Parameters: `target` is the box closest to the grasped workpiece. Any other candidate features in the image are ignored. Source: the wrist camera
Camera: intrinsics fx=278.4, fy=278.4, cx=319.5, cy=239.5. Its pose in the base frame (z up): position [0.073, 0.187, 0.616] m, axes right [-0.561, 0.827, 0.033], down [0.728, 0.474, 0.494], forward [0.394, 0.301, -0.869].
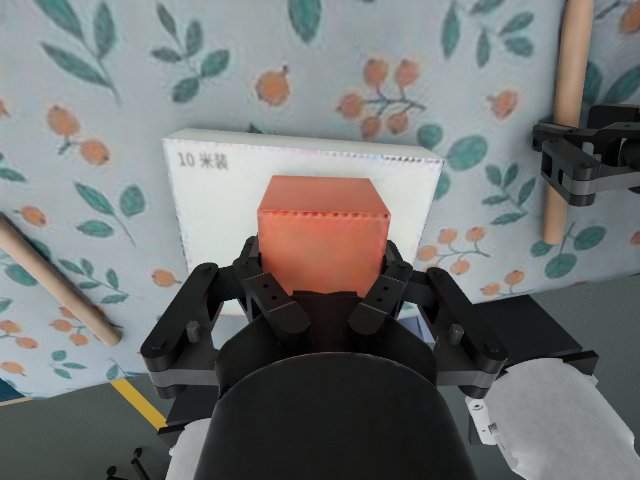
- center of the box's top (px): (301,248)
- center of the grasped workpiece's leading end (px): (319,217)
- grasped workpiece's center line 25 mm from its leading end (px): (320,232)
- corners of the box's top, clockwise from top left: (159,137), (445,159), (396,323), (194,316)
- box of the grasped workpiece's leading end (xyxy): [271, 174, 370, 254]
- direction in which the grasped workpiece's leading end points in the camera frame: [-0.03, -0.49, 0.87]
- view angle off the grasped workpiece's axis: 25 degrees
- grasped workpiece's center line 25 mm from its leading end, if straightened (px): (320,232)
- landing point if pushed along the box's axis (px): (319,217)
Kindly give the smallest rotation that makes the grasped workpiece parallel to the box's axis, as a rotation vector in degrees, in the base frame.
[-1, 0, 0]
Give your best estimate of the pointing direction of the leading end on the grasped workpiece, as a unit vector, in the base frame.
[0.00, 0.01, -1.00]
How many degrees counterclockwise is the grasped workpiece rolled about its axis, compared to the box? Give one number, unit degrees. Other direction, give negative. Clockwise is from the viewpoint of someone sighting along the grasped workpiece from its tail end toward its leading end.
+2
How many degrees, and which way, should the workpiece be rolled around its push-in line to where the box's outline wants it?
2° clockwise.
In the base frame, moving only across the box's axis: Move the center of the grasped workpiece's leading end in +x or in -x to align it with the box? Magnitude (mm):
32.8 mm +x
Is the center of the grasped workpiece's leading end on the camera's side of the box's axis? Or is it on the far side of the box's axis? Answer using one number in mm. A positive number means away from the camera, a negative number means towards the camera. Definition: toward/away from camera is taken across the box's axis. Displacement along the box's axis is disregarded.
-29.7
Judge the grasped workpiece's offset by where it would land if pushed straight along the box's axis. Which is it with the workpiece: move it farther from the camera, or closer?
Move it farther from the camera, 29.7 mm.
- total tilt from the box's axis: 1 degree
